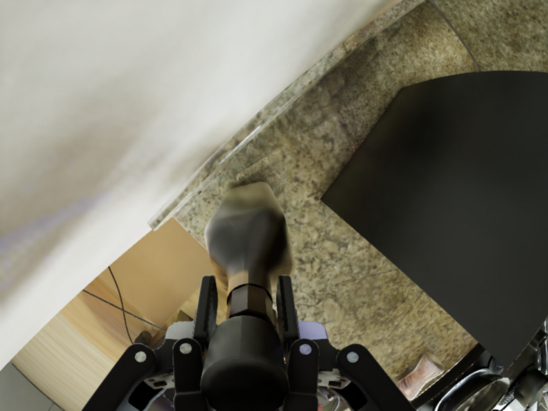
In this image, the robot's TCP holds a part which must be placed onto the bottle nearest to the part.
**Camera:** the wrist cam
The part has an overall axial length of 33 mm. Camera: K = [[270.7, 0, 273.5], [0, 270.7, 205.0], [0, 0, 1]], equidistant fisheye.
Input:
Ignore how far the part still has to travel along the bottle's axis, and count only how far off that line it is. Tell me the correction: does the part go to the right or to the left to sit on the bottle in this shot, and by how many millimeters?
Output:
To the right, 1.8 millimeters
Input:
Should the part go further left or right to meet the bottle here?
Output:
right
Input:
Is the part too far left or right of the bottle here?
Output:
left
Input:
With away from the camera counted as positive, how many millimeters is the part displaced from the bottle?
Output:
-4.0 mm
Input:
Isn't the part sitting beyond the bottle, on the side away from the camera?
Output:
No
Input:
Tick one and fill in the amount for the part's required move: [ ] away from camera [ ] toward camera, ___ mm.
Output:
Away from camera, 4.0 mm
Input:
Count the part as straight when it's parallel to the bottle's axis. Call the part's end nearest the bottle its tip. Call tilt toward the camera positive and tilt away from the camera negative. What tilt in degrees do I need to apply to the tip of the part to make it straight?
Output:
+8°
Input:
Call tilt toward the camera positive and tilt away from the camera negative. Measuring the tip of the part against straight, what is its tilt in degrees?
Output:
-8°
